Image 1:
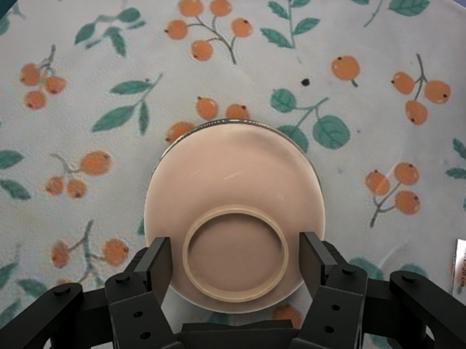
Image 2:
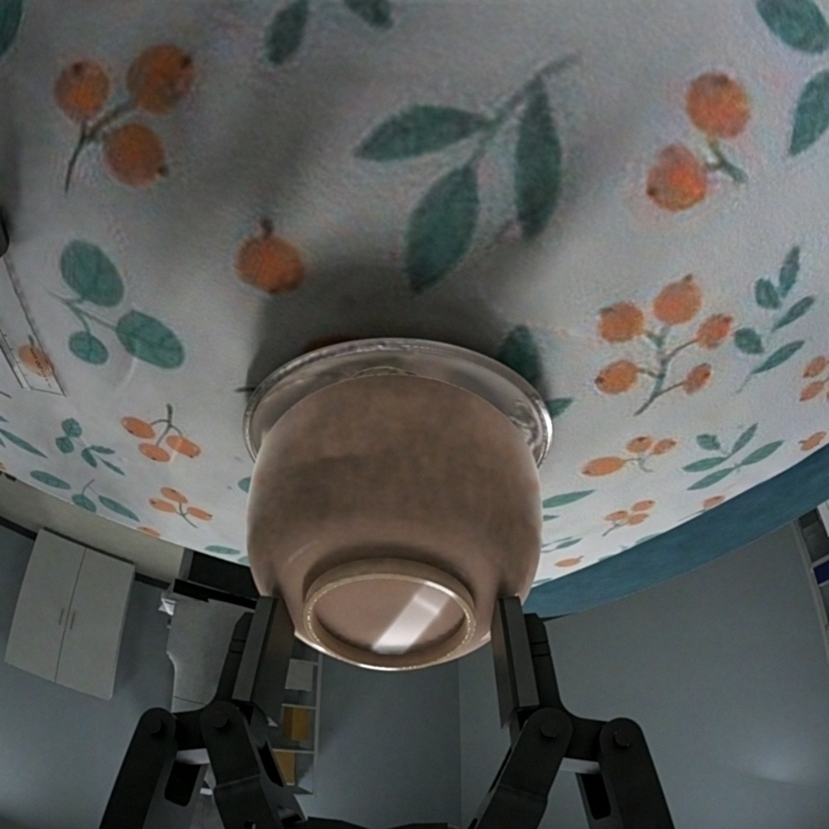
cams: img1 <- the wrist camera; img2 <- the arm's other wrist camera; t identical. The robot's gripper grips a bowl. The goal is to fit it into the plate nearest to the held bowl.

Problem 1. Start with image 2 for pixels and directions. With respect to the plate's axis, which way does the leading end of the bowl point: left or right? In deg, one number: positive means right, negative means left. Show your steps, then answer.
Leading end at (395, 510)
50 mm back along its center line: (389, 606)
If it were straight, that would be at (392, 631)
The difference has a component of 3.1 px left
At about 2.95 px/mm, that's 3.1 / 2.95 = 1.1 mm
Its back end leans asin(1.1 / 50) = 1° that way, so its leading end points right
Answer: 1
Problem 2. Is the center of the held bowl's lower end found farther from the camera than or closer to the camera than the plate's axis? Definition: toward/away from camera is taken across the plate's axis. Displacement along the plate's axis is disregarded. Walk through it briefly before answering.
Leading end at (395, 510), plate at (396, 459)
Gap along the axis ≈ 29.1 mm
Pushed straight in, it lands at (396, 451)
Its miss has a component of 7.3 px closer to the camera
Scale that way ≈ 1.21 px/mm
Offset = 7.3 / 1.21 = 6.0 mm
Answer: Closer
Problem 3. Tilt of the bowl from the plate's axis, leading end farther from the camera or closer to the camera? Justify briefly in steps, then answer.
If it were straight, the bowl would be seen about 64° from end-on
It's seen about 39° from end-on
Its back end leans 64 - 39 = 25° closer to the camera, so its leading end points farther from the camera
Answer: Farther
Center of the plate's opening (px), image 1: (234, 204)
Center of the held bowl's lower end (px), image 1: (234, 210)
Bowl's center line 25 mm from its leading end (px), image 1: (234, 227)
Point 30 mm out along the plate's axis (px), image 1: (234, 201)
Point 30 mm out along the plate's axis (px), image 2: (395, 518)
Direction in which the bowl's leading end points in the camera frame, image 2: [0.00, -0.44, 0.90]
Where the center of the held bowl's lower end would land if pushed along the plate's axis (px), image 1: (234, 211)
